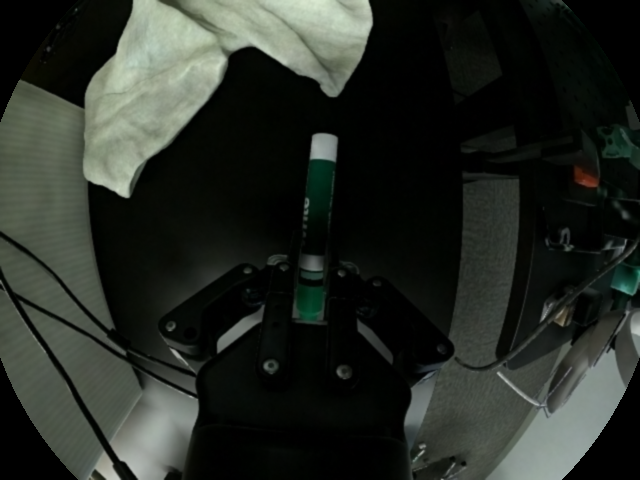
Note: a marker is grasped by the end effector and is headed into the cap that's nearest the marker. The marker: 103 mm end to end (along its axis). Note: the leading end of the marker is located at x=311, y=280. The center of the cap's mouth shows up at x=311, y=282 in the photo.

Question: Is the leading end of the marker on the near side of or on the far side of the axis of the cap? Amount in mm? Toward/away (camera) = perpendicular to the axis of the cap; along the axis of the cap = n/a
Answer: Unclear from this view: somewhere between 8.0 mm to the near side and 2.0 mm to the far side. A closer look or another angle would help.

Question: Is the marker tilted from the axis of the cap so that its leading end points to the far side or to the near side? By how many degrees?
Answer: Far side, 0.1°

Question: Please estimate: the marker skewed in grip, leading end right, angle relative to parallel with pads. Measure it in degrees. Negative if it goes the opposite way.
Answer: 0.5

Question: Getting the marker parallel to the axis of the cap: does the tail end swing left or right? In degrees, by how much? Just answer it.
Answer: Left, 0.6°

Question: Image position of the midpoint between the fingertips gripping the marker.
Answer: x=314, y=243

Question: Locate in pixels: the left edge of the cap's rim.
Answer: x=299, y=281

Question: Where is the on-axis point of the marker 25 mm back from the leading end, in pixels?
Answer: x=314, y=247

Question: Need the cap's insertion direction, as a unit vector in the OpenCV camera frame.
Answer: [-0.09, 0.99, 0.14]

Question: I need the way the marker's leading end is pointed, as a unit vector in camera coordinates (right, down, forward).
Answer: [-0.10, 0.98, 0.14]

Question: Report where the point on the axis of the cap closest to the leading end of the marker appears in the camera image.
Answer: x=311, y=280

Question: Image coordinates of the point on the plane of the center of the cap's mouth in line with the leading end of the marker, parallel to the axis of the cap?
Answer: x=310, y=282
